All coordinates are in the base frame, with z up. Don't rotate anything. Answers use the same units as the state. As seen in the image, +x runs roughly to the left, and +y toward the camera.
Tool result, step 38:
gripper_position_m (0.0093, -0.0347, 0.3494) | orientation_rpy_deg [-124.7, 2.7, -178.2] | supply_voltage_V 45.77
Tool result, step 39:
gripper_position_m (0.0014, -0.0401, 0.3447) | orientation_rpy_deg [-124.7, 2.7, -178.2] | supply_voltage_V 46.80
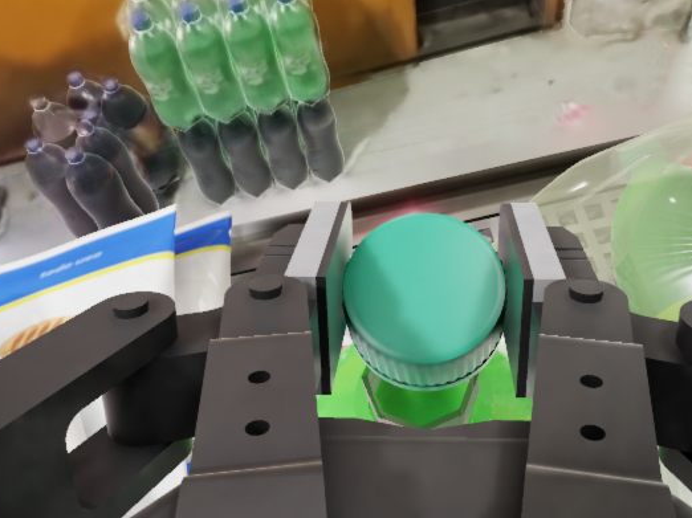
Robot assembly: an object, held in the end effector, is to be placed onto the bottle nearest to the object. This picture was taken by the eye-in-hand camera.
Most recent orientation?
[-124.7, 2.7, -178.2]

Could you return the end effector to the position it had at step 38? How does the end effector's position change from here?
(0.0079, 0.0054, 0.0047)

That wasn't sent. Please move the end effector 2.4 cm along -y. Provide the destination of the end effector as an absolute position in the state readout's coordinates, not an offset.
(0.0014, -0.0641, 0.3447)

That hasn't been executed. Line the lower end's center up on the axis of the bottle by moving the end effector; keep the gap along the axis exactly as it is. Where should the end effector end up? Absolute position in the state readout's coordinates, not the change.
(0.0034, -0.0358, 0.3447)
